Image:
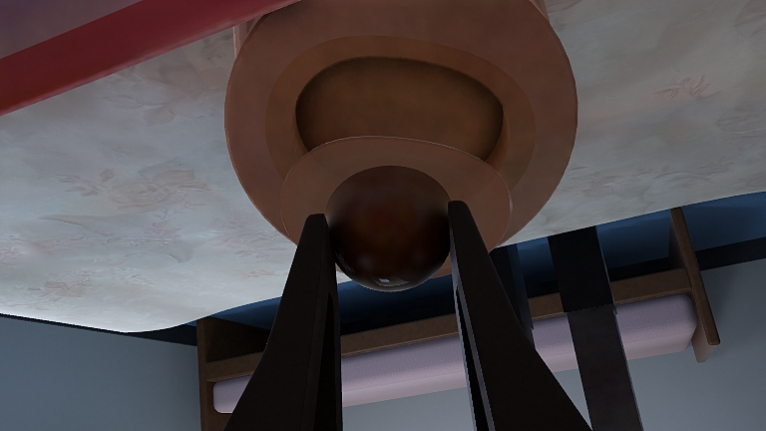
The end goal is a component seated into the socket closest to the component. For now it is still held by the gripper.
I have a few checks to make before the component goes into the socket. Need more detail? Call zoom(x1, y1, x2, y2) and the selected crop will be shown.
zoom(160, 0, 570, 410)
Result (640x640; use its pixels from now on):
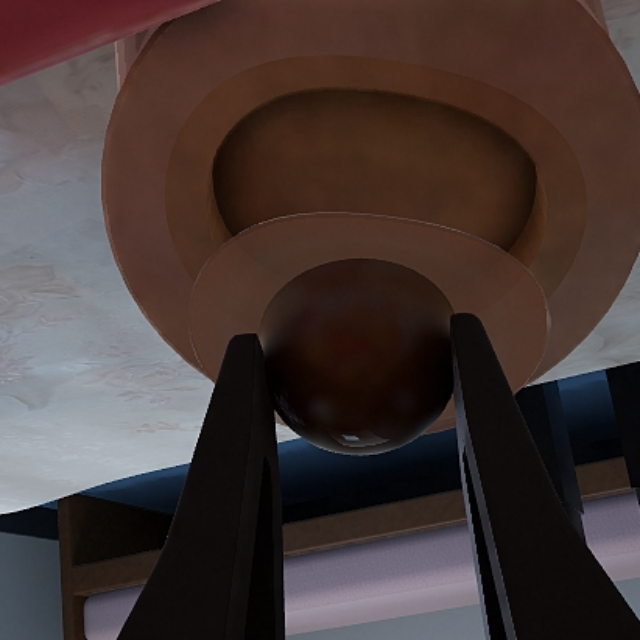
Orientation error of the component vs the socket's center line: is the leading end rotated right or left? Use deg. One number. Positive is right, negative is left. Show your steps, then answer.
Leading end at (370, 326)
10 mm back along its center line: (373, 374)
If it were straight, that would be at (372, 368)
The difference has a component of 0.7 px right
At about 7.67 px/mm, that's 0.7 / 7.67 = 0.1 mm
Its rear end leans asin(0.1 / 10) = 1° that way, so its leading end points left
So: -1
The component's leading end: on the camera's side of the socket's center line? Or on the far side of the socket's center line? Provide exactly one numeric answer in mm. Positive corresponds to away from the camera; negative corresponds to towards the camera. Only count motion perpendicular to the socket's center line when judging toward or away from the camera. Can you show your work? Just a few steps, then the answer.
Leading end at (370, 326), socket at (377, 213)
Gap along the axis ≈ 22.2 mm
Pushed straight in, it lands at (366, 249)
Its miss has a component of 35.2 px away from the camera
Scale that way ≈ 5.79 px/mm
Offset = 35.2 / 5.79 = 6.1 mm
So: 6.1
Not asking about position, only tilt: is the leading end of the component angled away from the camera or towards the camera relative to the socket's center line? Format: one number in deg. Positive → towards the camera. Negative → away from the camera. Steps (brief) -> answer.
If it were straight, the component would be seen about 33° from end-on
It's seen about 39° from end-on
Its rear end leans 39 - 33 = 6° away from the camera, so its leading end points towards the camera
So: 6
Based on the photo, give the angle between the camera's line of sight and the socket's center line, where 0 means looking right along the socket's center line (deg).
27 degrees
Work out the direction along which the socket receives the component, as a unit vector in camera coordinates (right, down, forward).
[-0.01, -0.55, 0.84]
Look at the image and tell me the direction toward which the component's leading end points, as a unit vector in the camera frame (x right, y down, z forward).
[-0.02, -0.63, 0.78]
